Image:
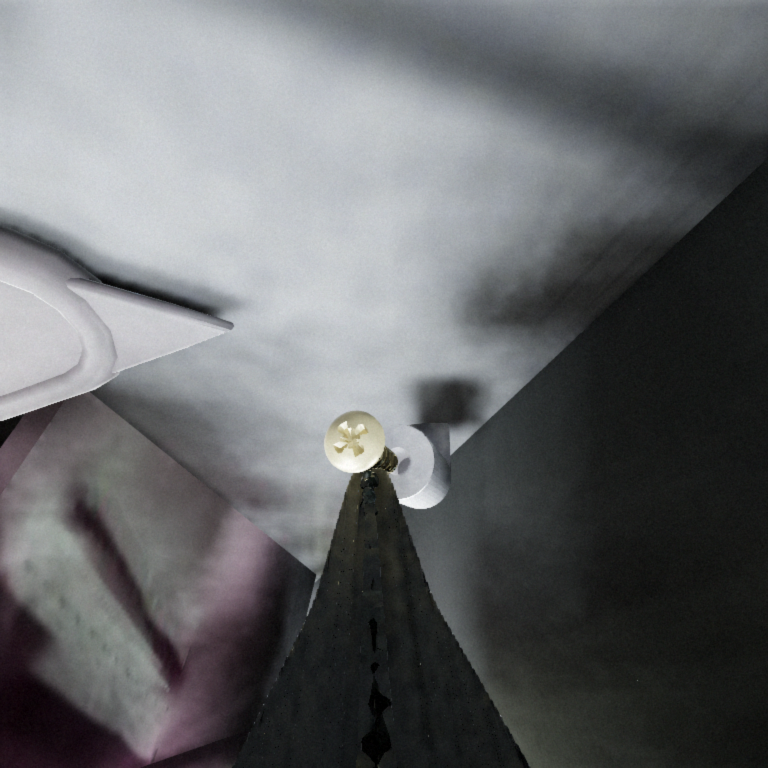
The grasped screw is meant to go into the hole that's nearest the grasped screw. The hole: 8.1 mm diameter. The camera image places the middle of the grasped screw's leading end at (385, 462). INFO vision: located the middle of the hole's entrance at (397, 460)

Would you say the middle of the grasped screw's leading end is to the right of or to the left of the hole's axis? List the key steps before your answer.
Leading end at (385, 462), hole at (397, 460)
Gap along the axis ≈ 22.4 mm
Pushed straight in, it lands at (406, 475)
Its miss has a component of 9.2 px to the right
Scale that way ≈ 3.34 px/mm
Offset = 9.2 / 3.34 = 2.8 mm
Answer: right

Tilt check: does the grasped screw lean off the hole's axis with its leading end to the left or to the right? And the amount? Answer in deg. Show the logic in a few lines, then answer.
Leading end at (385, 462)
20 mm back along its center line: (361, 446)
If it were straight, that would be at (359, 445)
The difference has a component of 2.2 px to the right
At about 4.69 px/mm, that's 2.2 / 4.69 = 0.5 mm
Its rear end leans asin(0.5 / 20) = 1° that way, so its leading end points to the left
Answer: 1 degree left

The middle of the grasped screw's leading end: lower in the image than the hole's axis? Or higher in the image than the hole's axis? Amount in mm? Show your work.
Leading end at (385, 462), hole at (397, 460)
Gap along the axis ≈ 22.4 mm
Pushed straight in, it lands at (406, 475)
Its miss has a component of 14.5 px toward the bottom of the picture
Scale that way ≈ 3.44 px/mm
Offset = 14.5 / 3.44 = 4.2 mm
Answer: 4.2 mm lower

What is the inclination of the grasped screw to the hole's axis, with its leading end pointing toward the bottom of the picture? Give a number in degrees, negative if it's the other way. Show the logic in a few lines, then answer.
Leading end at (385, 462)
20 mm back along its center line: (361, 446)
If it were straight, that would be at (359, 445)
The difference has a component of 1.0 px toward the bottom of the picture
At about 4.87 px/mm, that's 1.0 / 4.87 = 0.2 mm
Its rear end leans asin(0.2 / 20) = 1° that way, so its leading end points toward the top of the picture
Answer: -1

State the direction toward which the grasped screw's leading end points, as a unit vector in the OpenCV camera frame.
[0.25, 0.32, 0.91]
